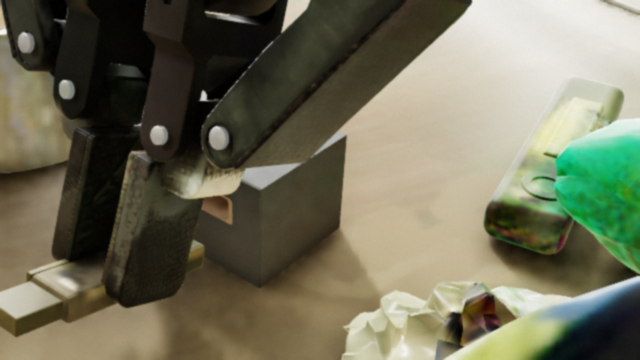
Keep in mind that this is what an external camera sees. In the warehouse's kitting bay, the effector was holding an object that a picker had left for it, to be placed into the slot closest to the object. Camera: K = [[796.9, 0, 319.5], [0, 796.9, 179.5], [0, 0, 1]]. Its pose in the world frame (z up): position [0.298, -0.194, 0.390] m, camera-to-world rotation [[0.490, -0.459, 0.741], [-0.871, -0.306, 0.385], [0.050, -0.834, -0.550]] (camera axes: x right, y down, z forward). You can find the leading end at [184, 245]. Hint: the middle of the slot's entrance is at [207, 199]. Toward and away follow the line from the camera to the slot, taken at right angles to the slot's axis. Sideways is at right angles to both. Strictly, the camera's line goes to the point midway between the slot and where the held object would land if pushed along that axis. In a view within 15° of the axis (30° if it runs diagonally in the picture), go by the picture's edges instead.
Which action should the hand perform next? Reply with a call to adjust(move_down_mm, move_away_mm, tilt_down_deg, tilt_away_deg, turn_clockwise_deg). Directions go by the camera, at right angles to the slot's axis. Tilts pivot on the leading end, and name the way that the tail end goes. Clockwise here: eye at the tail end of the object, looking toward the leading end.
adjust(-7.3, -0.3, 10, 9, 3)
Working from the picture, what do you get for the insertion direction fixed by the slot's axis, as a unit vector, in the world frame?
[0.99, -0.14, 0.00]
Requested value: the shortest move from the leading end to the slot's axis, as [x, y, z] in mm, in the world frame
[0.7, 5.0, 5.3]
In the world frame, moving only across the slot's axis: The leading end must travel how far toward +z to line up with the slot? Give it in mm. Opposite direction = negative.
5.3
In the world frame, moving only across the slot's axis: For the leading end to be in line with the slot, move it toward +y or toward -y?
+y
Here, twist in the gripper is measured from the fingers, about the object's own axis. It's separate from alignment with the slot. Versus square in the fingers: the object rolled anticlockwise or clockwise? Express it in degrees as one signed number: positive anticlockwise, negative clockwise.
3
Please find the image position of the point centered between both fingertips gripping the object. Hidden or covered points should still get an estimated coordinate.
[115, 281]
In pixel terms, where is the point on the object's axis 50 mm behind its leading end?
[23, 307]
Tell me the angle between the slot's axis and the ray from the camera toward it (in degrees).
55 degrees
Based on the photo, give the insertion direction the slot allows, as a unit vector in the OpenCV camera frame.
[0.60, -0.41, 0.68]
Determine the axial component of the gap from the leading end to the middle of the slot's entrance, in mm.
14.2 mm
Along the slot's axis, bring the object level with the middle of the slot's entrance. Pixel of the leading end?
[221, 221]
